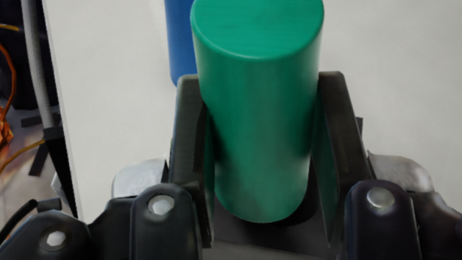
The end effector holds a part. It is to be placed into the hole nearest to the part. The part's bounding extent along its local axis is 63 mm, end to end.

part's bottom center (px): (261, 181)
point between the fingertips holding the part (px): (258, 104)
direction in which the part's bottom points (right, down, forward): [0.05, 0.63, 0.78]
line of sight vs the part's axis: 33.2°
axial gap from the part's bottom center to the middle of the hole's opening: 6.0 mm
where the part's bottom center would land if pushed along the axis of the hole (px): (259, 192)
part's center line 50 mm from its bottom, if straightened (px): (277, 56)
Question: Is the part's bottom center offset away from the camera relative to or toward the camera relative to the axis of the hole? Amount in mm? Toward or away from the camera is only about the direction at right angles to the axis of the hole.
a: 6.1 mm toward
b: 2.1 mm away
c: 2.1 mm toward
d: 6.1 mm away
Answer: a
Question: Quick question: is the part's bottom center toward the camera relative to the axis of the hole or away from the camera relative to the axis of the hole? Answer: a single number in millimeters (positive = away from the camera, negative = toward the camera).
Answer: -6.1
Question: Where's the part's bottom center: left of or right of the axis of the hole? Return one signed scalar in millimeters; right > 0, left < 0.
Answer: -4.0
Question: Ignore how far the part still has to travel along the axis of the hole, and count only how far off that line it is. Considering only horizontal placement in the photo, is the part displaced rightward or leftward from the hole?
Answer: It's displaced leftward.
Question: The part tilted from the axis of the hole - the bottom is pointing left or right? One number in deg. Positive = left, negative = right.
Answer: -4.6
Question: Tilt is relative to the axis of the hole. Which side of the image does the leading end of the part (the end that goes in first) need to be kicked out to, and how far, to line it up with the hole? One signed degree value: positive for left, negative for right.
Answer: 4.6°
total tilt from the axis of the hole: 4.6°
